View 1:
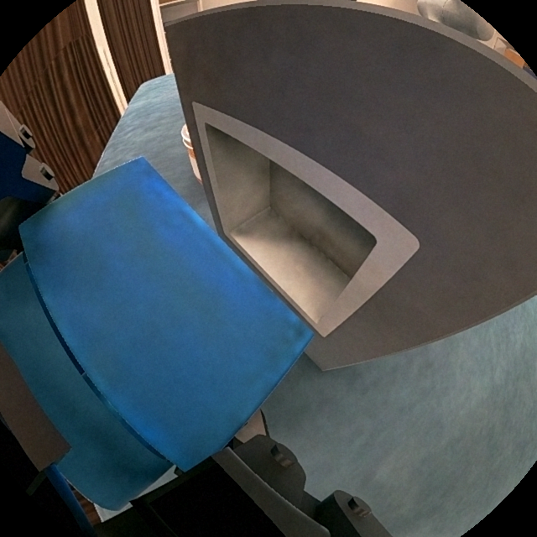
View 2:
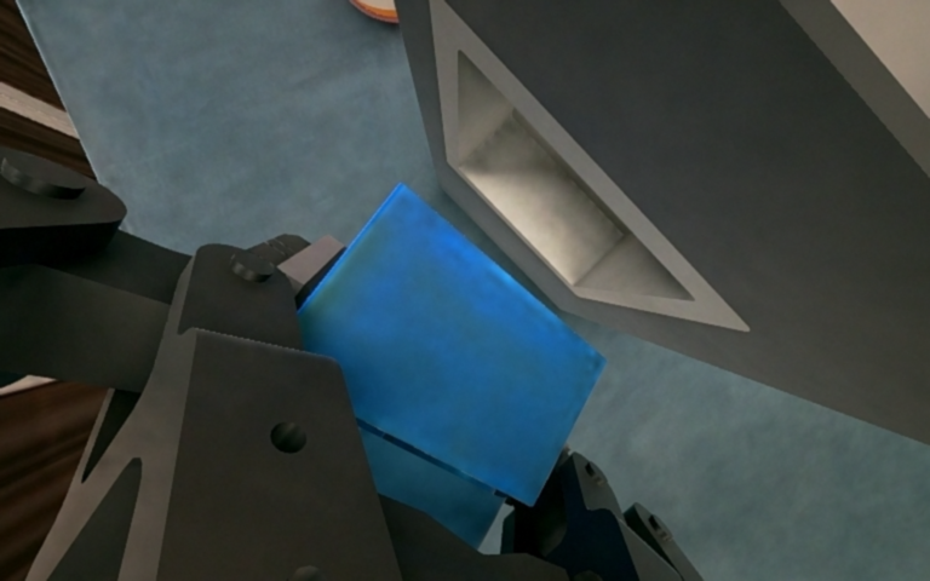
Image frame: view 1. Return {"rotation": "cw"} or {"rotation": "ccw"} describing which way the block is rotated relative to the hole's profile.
{"rotation": "cw"}
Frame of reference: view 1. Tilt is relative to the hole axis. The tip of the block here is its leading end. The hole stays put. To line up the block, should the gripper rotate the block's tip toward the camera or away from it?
Rotate the tip 18.2° toward the camera.
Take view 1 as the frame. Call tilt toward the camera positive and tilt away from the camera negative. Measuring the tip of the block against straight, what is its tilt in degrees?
-18.2°
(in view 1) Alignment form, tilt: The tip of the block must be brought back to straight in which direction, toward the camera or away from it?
The tip must be brought back 18.2° toward the camera.
